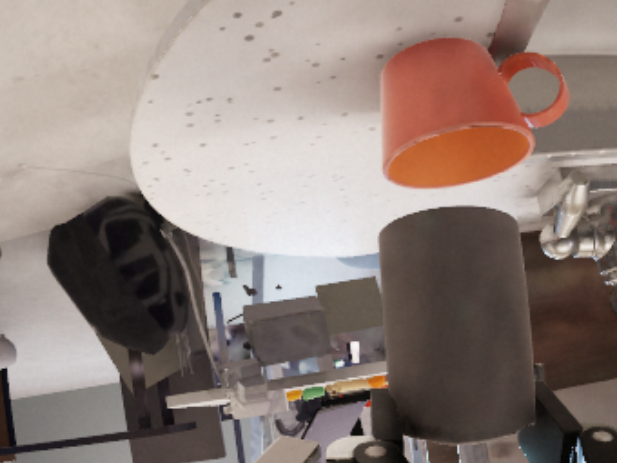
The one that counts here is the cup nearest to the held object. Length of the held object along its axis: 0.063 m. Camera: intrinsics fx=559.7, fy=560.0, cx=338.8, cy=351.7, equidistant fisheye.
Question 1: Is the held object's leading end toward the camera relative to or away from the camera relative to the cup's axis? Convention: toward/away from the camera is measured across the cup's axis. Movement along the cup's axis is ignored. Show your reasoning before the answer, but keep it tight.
Leading end at (448, 231), cup at (459, 160)
Gap along the axis ≈ 34.1 mm
Pushed straight in, it lands at (425, 132)
Its miss has a component of 35.0 px toward the camera
Scale that way ≈ 1.13 px/mm
Offset = 35.0 / 1.13 = 31.0 mm
=> Toward
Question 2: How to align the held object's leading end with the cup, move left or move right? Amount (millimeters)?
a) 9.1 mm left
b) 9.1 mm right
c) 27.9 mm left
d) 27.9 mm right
b
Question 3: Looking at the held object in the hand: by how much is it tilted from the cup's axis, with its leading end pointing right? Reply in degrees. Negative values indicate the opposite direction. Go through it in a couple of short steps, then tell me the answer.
Leading end at (448, 231)
50 mm back along its center line: (462, 397)
If it were straight, that would be at (478, 395)
The difference has a component of 15.5 px left
At about 3.41 px/mm, that's 15.5 / 3.41 = 4.5 mm
Its tail end leans asin(4.5 / 50) = 5° that way, so its leading end points right
=> +5
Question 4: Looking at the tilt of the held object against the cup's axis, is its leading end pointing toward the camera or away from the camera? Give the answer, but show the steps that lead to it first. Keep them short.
If it were straight, the held object would be seen about 75° from end-on
It's seen about 71° from end-on
Its tail end leans 75 - 71 = 4° toward the camera, so its leading end points away from the camera
=> Away
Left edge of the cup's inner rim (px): (389, 176)
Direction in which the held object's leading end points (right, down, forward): [-0.05, -0.99, 0.14]
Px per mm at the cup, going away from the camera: 1.0
